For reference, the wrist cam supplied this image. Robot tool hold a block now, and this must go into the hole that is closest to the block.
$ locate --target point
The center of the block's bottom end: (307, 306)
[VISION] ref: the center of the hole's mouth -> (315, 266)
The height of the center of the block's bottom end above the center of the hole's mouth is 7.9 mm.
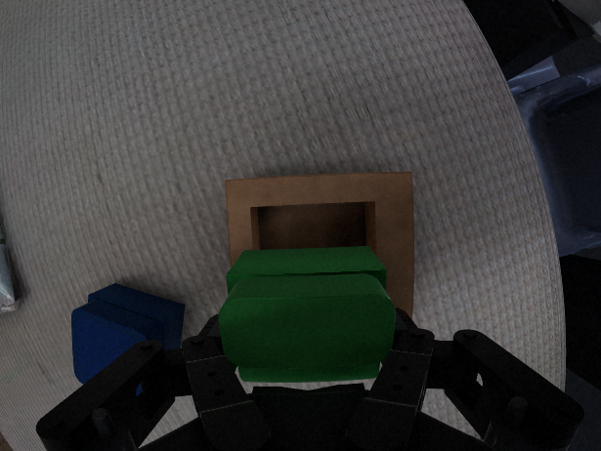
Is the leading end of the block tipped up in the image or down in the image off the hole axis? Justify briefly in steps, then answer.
Leading end at (307, 306)
50 mm back along its center line: (308, 361)
If it were straight, that would be at (310, 347)
The difference has a component of 13.9 px down in the image
At about 2.31 px/mm, that's 13.9 / 2.31 = 6.0 mm
Its tail end leans asin(6.0 / 50) = 7° that way, so its leading end points up in the image
Final answer: Up

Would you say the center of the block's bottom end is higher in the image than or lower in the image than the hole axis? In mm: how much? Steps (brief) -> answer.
Leading end at (307, 306), hole at (315, 266)
Gap along the axis ≈ 7.9 mm
Pushed straight in, it lands at (307, 301)
Its miss has a component of 35.4 px down in the image
Scale that way ≈ 1.79 px/mm
Offset = 35.4 / 1.79 = 19.8 mm
Final answer: Lower, 19.8 mm

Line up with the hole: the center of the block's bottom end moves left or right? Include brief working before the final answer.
Leading end at (307, 306), hole at (315, 266)
Gap along the axis ≈ 7.9 mm
Pushed straight in, it lands at (307, 301)
Its miss has a component of 7.7 px left
Scale that way ≈ 1.85 px/mm
Offset = 7.7 / 1.85 = 4.2 mm
Final answer: Right

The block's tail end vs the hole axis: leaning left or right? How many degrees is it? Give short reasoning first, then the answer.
Leading end at (307, 306)
50 mm back along its center line: (308, 361)
If it were straight, that would be at (310, 347)
The difference has a component of 1.6 px left
At about 2.67 px/mm, that's 1.6 / 2.67 = 0.6 mm
Its tail end leans asin(0.6 / 50) = 1° that way, so its leading end points right
Final answer: Left, 1°

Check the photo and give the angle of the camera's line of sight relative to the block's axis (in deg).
25°

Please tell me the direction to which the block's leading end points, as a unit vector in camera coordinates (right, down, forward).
[0.05, -0.19, 0.98]

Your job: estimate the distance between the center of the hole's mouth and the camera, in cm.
16.9 cm

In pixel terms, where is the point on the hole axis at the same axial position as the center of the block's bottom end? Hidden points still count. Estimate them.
(316, 269)
